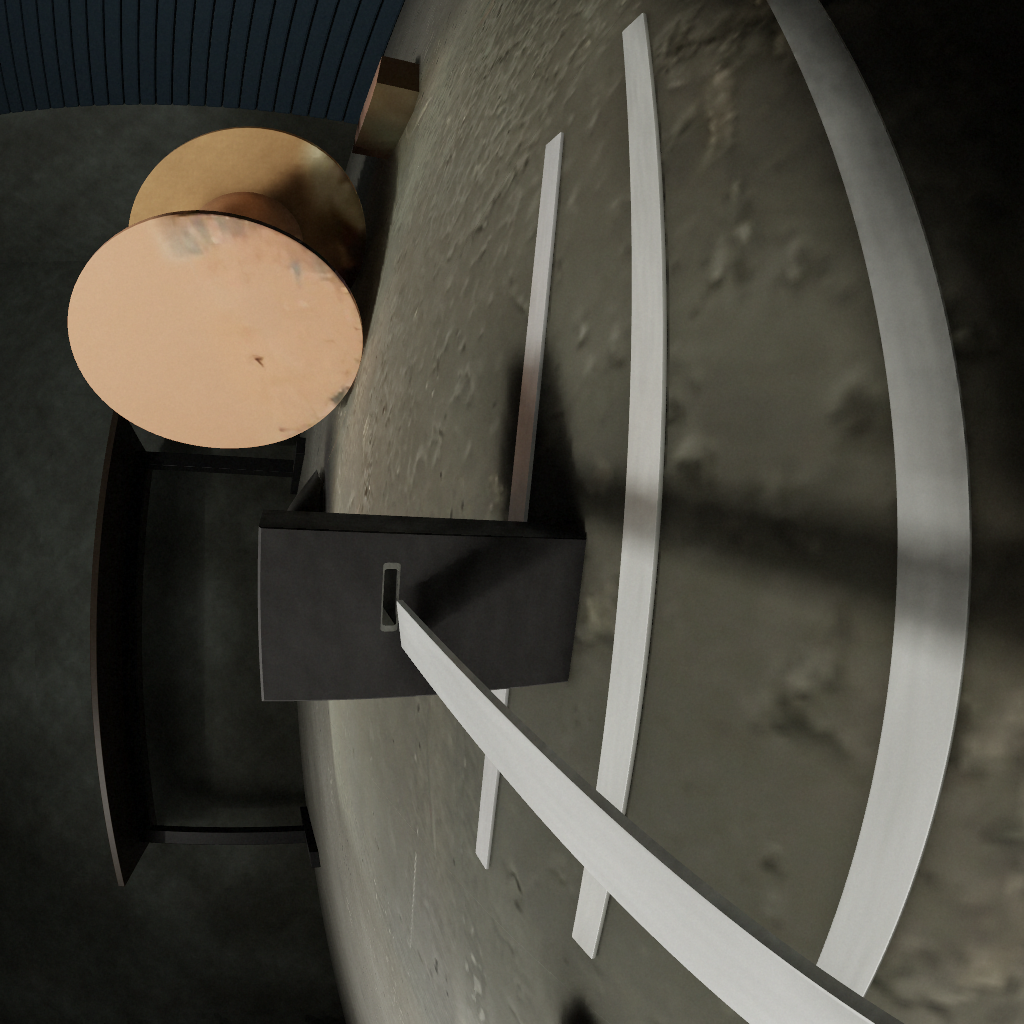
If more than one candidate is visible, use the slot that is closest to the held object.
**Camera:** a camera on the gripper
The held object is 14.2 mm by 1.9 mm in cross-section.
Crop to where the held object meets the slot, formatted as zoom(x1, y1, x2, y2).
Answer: zoom(300, 520, 500, 720)
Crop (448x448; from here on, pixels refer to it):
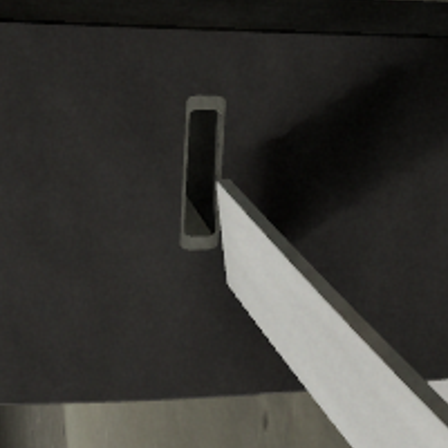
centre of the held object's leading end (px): (229, 233)
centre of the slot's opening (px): (202, 174)
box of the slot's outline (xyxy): [183, 109, 221, 236]
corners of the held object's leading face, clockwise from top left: (216, 180), (230, 178), (242, 284), (227, 286)
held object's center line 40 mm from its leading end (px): (342, 367)
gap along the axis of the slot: 2 mm
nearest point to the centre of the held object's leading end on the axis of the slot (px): (206, 179)
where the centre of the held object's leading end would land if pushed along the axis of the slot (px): (225, 227)
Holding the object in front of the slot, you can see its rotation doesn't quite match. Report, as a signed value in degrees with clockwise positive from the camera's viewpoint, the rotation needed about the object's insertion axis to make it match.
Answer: +9 degrees
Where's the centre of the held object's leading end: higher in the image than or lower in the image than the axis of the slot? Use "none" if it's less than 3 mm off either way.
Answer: lower
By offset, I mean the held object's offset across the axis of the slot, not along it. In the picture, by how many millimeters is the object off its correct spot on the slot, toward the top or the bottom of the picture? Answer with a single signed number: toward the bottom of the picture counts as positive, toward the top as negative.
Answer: +7 mm
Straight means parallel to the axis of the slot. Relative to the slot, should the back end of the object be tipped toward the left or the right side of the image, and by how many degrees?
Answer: Toward the left side, 2 degrees
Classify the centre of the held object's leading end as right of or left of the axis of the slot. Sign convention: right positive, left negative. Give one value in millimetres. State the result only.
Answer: 2
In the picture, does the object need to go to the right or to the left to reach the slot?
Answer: It needs to go to the left.
